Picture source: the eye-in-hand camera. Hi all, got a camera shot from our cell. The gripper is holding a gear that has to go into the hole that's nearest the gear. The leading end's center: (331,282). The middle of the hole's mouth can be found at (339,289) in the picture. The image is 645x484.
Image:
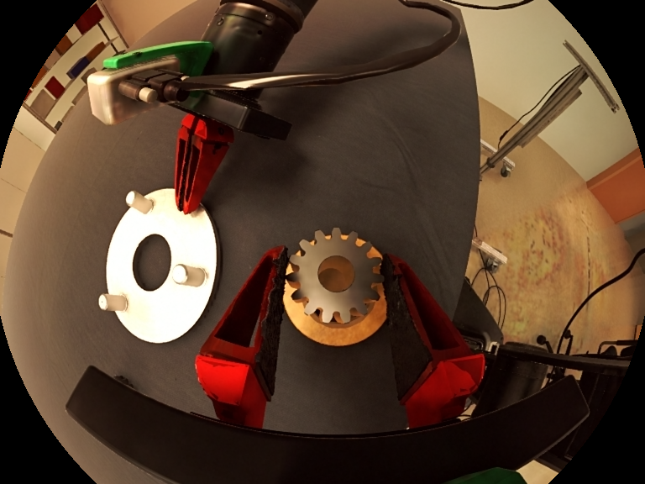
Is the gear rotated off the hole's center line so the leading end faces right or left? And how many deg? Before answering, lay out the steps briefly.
Leading end at (331,282)
20 mm back along its center line: (335,275)
If it were straight, that would be at (332,279)
The difference has a component of 2.8 px right
At about 2.28 px/mm, that's 2.8 / 2.28 = 1.2 mm
Its back end leans asin(1.2 / 20) = 3° that way, so its leading end points left
Answer: Left, 3°
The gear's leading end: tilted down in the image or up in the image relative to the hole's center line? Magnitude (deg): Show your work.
Leading end at (331,282)
20 mm back along its center line: (335,275)
If it were straight, that would be at (332,279)
The difference has a component of 3.3 px up in the image
At about 2.26 px/mm, that's 3.3 / 2.26 = 1.5 mm
Its back end leans asin(1.5 / 20) = 4° that way, so its leading end points down in the image
Answer: Down, 4°
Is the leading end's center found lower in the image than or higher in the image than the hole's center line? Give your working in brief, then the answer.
Leading end at (331,282), hole at (339,289)
Gap along the axis ≈ 24.7 mm
Pushed straight in, it lands at (329,285)
Its miss has a component of 4.8 px up in the image
Scale that way ≈ 1.57 px/mm
Offset = 4.8 / 1.57 = 3.1 mm
Answer: Higher
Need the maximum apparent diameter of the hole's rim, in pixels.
68 px
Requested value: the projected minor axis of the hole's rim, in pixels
67 px
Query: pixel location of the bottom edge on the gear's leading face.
(331,322)
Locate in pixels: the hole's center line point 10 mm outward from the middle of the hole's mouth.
(340,289)
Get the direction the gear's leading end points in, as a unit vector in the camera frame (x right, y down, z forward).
[-0.06, 0.31, 0.95]
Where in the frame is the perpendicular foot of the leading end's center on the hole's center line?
(342,288)
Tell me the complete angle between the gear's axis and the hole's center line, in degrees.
6°
